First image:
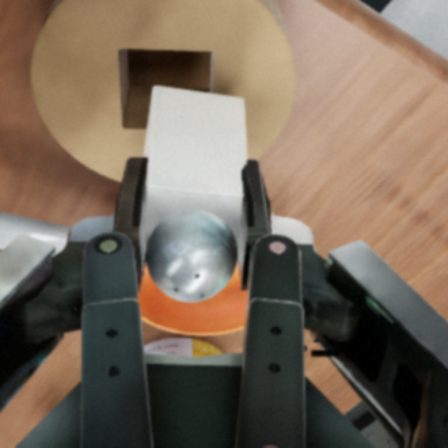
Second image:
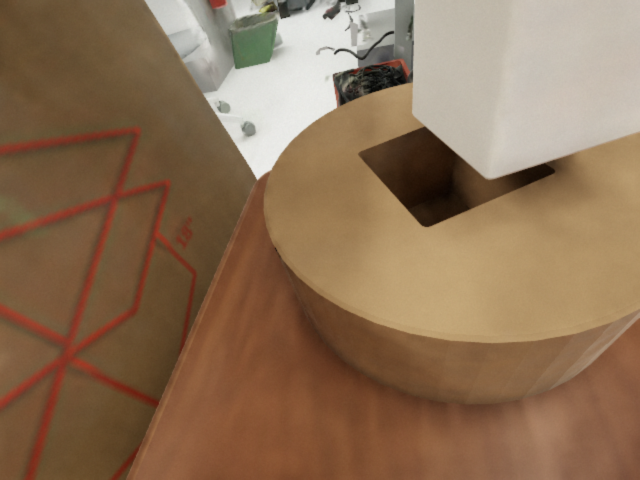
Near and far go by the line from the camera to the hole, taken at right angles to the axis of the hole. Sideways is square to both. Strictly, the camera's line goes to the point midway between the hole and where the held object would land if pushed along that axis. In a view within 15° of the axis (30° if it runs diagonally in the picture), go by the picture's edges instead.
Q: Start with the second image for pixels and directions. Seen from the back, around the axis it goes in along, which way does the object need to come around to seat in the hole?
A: Counterclockwise
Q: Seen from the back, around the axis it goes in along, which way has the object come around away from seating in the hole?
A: Clockwise
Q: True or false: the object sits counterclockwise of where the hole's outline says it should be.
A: False.
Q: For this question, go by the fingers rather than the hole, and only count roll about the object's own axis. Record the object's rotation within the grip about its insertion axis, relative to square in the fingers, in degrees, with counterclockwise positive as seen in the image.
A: -7°
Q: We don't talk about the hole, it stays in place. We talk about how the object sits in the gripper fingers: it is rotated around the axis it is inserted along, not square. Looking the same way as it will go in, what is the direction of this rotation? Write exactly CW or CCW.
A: CW
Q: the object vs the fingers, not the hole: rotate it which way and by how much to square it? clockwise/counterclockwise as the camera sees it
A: counterclockwise, 7°
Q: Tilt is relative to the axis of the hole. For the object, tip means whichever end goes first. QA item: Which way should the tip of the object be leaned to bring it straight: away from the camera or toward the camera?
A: The tip should be leaned 3° away from the camera.
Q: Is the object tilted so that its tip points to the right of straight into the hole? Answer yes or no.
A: yes
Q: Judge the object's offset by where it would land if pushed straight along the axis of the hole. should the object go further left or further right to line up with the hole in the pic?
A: further left
